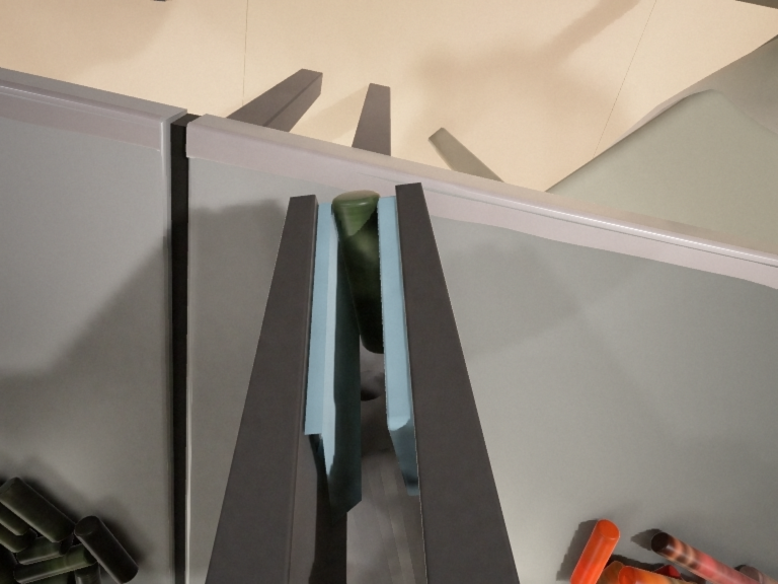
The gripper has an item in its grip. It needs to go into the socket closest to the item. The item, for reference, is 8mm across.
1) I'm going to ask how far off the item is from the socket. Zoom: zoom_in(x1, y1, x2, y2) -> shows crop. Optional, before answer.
zoom_in(250, 210, 510, 470)
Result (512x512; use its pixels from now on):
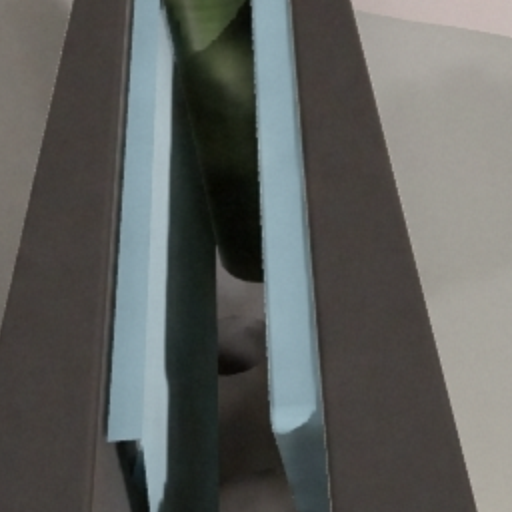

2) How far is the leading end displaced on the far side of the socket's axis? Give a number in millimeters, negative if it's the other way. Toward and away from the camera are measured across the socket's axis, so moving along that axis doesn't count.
2

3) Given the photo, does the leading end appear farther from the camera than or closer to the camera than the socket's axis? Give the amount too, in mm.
2 mm farther

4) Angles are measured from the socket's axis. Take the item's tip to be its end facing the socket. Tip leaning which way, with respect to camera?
Away from the camera.

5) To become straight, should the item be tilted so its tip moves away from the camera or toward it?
It should be tilted so its tip moves toward the camera.

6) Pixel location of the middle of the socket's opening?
(230, 344)

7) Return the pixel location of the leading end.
(262, 265)

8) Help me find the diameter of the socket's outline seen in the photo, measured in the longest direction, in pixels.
91

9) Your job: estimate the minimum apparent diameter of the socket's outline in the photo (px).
58

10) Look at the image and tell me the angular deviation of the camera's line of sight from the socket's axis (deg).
51

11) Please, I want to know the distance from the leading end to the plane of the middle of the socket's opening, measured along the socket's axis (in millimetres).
8

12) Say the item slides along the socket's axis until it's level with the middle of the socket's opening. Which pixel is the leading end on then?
(272, 325)

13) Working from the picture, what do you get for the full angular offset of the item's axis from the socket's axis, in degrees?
9
